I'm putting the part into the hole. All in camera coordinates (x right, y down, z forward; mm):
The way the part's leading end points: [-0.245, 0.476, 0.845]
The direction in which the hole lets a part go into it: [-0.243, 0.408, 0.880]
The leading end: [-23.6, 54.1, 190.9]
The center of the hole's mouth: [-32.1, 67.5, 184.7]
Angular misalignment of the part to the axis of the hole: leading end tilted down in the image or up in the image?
down

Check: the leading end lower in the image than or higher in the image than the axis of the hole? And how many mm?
14.8 mm higher

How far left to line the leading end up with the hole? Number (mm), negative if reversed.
8.2
